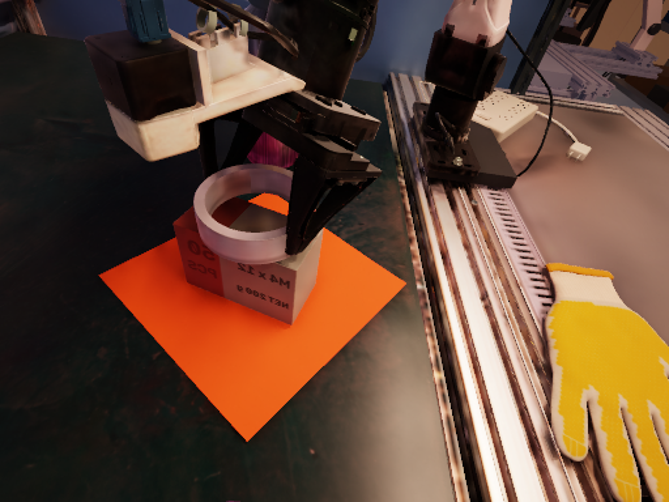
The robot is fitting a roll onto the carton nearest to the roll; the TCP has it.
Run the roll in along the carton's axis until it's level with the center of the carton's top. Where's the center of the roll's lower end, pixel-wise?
(257, 227)

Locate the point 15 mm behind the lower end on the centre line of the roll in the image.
(257, 207)

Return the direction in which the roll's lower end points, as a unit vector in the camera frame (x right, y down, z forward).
[-0.11, 0.68, 0.73]

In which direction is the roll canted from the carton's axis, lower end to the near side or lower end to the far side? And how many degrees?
2° to the far side

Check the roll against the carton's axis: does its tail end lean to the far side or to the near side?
near side

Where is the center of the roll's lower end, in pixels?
(257, 222)

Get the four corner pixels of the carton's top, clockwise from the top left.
(171, 223), (212, 187), (324, 227), (296, 271)

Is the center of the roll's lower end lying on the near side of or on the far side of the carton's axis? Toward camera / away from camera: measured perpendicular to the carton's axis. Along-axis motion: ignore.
near side

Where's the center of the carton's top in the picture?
(250, 225)

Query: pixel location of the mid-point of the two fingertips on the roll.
(253, 219)

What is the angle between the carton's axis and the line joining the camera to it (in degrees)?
48
